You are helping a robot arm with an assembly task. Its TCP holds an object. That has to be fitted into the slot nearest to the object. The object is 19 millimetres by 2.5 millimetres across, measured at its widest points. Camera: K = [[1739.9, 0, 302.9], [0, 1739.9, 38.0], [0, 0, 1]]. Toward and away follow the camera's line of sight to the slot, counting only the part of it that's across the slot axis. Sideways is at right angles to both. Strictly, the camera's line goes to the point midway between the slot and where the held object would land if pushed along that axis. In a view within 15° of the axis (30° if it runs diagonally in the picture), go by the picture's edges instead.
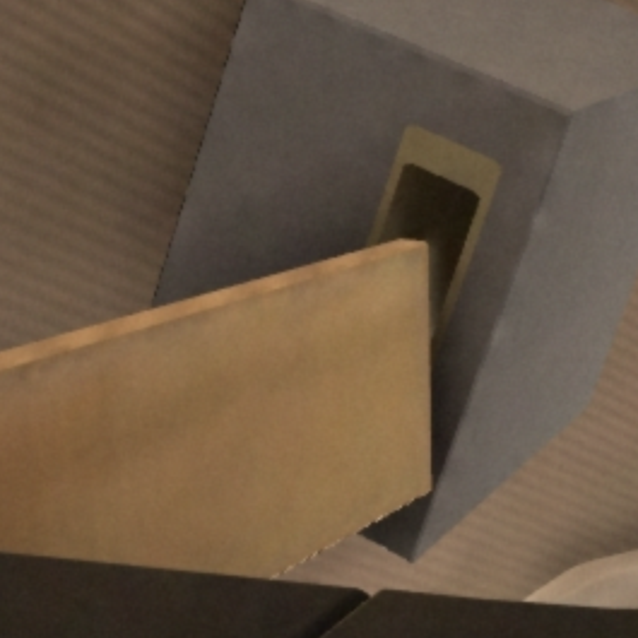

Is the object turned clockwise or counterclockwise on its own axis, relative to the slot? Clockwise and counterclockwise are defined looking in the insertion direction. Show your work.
Across its leading end, its midline runs from (413, 239) to (416, 490)
Matched to the slot, that would run from (454, 251) to (376, 475)
So it's rolled about 21° counterclockwise
Answer: counterclockwise

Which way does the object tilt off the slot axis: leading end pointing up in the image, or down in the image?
down

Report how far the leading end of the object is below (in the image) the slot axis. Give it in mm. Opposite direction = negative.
4.1

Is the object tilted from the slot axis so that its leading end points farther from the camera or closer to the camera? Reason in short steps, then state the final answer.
If it were straight, the object would be seen about 27° from end-on
It's seen about 31° from end-on
Its rear end leans 31 - 27 = 4° farther from the camera, so its leading end points closer to the camera
Answer: closer

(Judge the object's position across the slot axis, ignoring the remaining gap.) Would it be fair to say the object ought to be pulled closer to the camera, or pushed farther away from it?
pushed

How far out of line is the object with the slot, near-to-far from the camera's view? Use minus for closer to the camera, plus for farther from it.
-0.9 mm

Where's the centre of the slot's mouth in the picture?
(396, 313)

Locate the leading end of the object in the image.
(415, 365)

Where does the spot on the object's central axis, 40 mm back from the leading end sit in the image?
(69, 508)

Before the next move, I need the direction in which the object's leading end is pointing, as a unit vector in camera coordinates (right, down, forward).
[0.53, -0.04, 0.84]

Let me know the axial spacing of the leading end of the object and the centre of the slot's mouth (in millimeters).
3.5 mm

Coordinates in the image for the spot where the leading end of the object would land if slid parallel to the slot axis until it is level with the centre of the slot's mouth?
(432, 354)

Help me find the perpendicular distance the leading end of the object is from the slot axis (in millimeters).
4.2 mm
